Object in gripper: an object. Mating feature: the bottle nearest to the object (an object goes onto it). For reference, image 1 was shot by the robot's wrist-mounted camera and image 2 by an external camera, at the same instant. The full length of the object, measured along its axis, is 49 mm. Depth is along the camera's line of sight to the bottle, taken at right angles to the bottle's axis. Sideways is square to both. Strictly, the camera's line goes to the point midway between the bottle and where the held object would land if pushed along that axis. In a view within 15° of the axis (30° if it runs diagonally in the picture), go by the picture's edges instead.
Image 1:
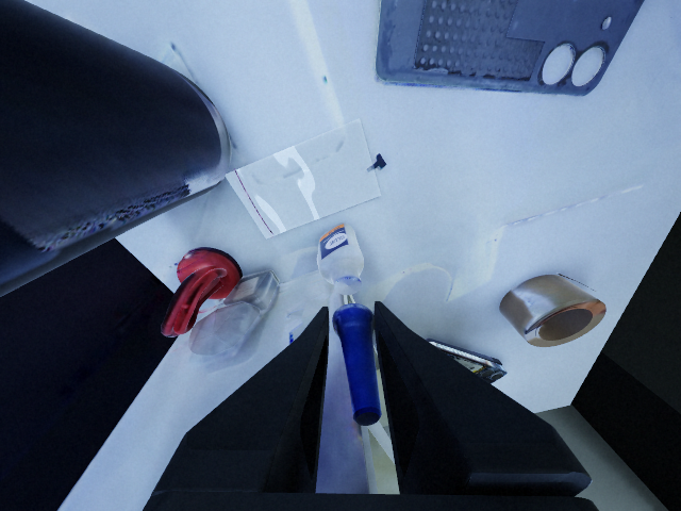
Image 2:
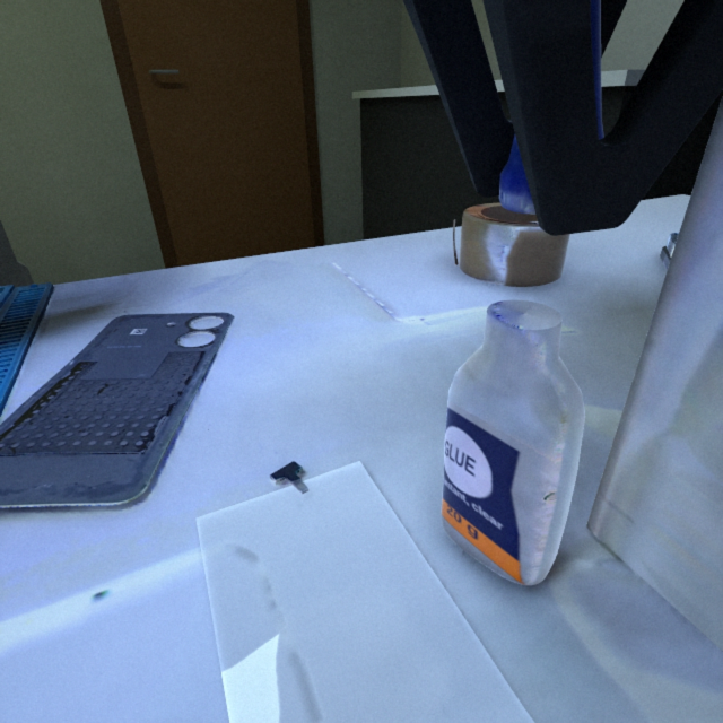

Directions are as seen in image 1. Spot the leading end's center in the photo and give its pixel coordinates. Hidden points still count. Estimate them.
[352, 318]
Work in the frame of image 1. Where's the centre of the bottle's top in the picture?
[348, 285]
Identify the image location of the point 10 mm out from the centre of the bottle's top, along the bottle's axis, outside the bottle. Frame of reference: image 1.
[349, 296]
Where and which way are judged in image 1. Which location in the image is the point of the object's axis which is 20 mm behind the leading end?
[357, 348]
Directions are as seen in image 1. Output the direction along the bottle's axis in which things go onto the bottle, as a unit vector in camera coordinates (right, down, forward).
[-0.08, -0.52, 0.85]
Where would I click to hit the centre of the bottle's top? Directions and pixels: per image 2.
[523, 313]
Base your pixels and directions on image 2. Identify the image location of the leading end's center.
[552, 199]
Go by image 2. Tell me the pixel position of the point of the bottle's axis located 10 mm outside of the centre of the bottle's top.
[530, 272]
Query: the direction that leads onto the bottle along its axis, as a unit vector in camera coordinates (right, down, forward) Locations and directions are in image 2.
[0.03, 0.87, 0.49]
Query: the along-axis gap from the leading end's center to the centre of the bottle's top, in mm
25.4
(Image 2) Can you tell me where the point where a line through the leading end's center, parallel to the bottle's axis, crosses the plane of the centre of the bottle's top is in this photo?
[532, 313]
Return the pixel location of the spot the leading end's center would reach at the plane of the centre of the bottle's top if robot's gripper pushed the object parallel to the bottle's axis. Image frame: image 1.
[347, 288]
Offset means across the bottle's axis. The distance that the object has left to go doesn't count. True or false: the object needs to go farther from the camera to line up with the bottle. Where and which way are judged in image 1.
False
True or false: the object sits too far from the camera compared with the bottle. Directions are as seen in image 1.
True
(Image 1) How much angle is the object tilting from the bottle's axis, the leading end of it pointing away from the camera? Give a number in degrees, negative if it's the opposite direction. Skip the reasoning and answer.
7
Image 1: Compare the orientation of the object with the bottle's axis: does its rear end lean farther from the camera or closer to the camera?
Closer
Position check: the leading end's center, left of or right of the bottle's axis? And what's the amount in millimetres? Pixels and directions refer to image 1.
0.4 mm left
